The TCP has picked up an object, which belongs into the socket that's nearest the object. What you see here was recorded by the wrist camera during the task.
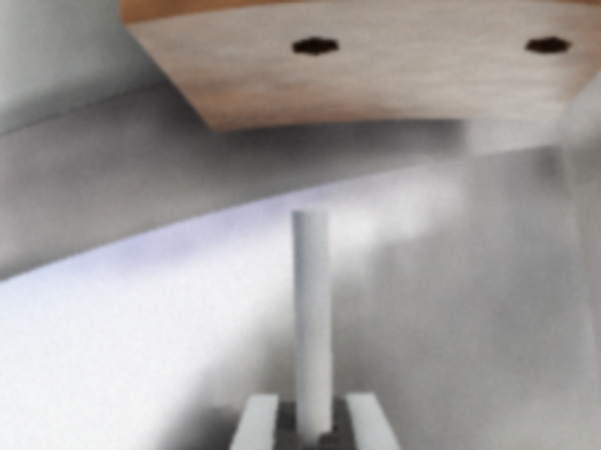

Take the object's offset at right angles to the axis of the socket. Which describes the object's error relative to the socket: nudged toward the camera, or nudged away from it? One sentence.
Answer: It's nudged away from the camera.
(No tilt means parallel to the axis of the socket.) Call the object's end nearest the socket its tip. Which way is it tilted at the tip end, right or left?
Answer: right
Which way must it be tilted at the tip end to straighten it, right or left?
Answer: left
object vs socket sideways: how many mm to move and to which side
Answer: 2 mm, right
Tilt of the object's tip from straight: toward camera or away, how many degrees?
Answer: Toward, 10°
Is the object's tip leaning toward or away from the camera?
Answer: It's leaning toward the camera.
